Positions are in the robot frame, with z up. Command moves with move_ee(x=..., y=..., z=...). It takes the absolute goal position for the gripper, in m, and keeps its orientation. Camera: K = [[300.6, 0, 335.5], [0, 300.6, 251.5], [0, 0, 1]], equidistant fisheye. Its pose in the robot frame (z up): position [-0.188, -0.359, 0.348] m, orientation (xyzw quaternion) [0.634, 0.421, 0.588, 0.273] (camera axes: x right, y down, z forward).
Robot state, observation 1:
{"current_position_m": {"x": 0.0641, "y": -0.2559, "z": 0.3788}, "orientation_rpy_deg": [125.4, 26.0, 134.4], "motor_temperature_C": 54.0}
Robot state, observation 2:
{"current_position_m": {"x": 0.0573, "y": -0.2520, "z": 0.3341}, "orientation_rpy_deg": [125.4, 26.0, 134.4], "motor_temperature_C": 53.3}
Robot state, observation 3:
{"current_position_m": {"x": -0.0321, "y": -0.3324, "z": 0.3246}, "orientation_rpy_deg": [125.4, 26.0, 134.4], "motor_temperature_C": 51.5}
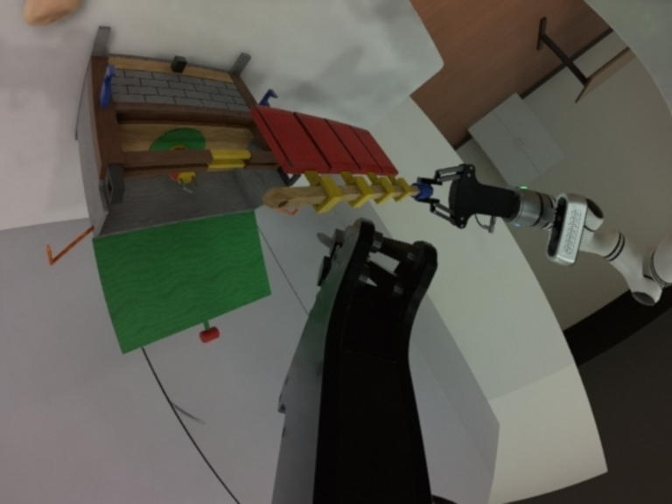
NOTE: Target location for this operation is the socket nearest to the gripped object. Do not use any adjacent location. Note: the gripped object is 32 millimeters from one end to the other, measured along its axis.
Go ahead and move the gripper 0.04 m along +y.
move_ee(x=-0.0321, y=-0.2924, z=0.3246)
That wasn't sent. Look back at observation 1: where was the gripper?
{"x": 0.0641, "y": -0.2559, "z": 0.3788}
